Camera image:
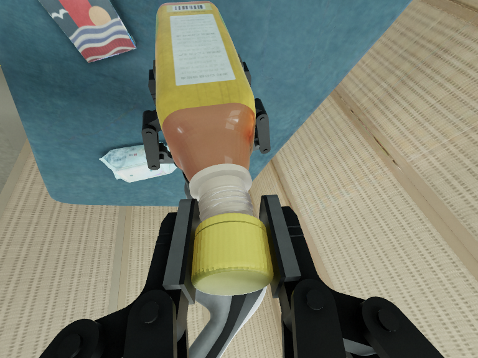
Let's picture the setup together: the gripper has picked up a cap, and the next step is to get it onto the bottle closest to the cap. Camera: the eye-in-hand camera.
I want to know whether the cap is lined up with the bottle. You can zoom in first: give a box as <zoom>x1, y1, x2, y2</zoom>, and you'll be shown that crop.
<zoom>150, 160, 300, 310</zoom>
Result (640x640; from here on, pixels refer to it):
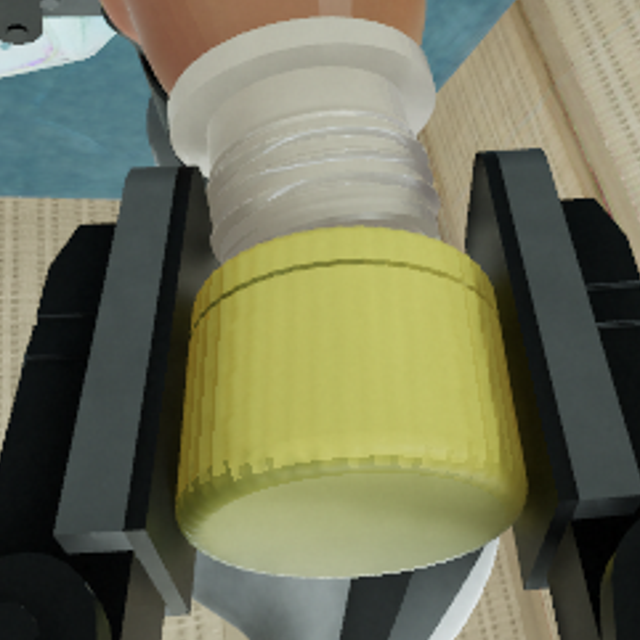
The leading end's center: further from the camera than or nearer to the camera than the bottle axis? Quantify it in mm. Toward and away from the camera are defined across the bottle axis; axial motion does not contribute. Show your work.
Leading end at (345, 309), bottle at (334, 262)
Gap along the axis ≈ 7.5 mm
Pushed straight on, it lands at (331, 242)
Its miss has a component of 19.8 px nearer to the camera
Scale that way ≈ 3.39 px/mm
Offset = 19.8 / 3.39 = 5.8 mm
Answer: nearer, 5.8 mm
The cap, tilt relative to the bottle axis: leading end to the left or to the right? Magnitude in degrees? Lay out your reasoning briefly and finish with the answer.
Leading end at (345, 309)
20 mm back along its center line: (354, 513)
If it were straight, that would be at (387, 519)
The difference has a component of 31.2 px to the left
At about 11.29 px/mm, that's 31.2 / 11.29 = 2.8 mm
Its tail end leans asin(2.8 / 20) = 8° that way, so its leading end points to the right
Answer: right, 8°
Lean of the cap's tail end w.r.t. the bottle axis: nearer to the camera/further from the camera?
nearer
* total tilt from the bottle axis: 15°
